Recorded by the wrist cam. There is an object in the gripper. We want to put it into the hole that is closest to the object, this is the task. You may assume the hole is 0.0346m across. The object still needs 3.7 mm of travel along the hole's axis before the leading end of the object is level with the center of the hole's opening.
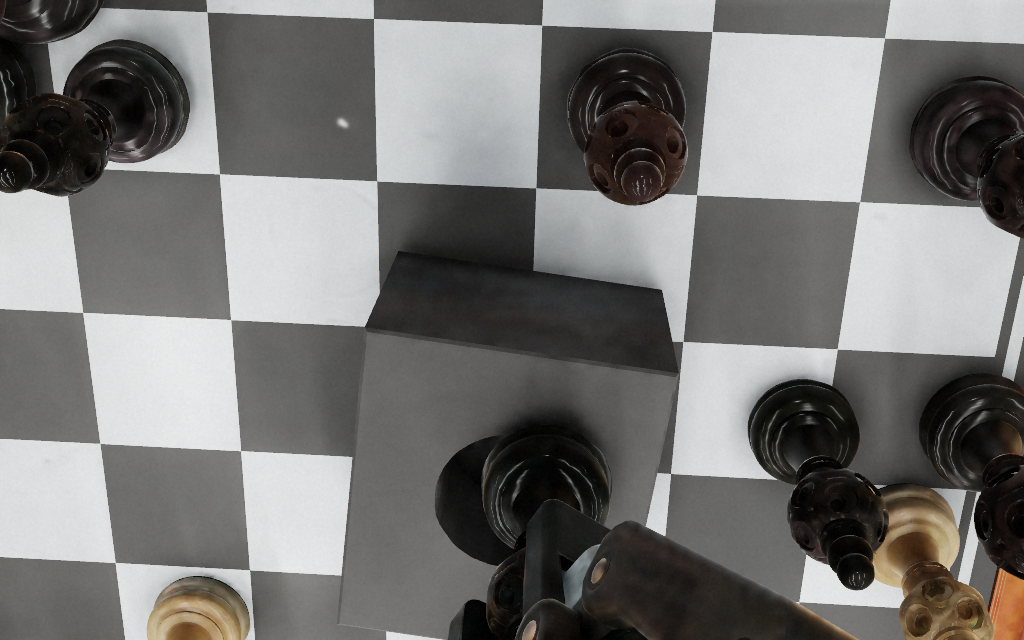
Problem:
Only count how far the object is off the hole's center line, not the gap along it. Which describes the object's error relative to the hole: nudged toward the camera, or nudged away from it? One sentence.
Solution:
It's nudged toward the camera.
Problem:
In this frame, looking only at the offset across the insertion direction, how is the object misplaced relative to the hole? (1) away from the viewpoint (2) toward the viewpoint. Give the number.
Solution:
2
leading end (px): (547, 481)
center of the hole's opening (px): (511, 503)
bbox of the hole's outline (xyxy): [434, 435, 587, 567]
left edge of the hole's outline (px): (433, 497)
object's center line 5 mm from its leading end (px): (546, 493)
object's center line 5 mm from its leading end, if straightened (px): (546, 493)
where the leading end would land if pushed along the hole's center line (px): (547, 473)
